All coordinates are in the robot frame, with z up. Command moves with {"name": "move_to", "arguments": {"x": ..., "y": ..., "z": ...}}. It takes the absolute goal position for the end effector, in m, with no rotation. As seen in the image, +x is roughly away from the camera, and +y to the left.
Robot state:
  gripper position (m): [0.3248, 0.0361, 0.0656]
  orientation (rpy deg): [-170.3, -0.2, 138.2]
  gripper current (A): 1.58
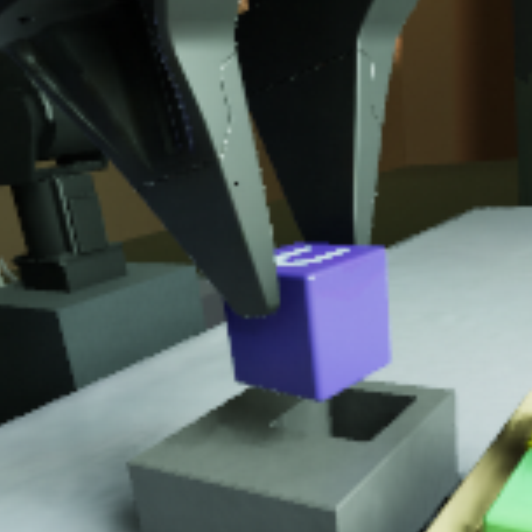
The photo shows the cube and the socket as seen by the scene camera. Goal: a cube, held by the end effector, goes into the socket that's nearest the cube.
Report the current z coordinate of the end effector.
0.0656 m
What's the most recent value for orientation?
[-170.3, -0.2, 138.2]
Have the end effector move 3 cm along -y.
{"name": "move_to", "arguments": {"x": 0.3248, "y": 0.0061, "z": 0.0656}}
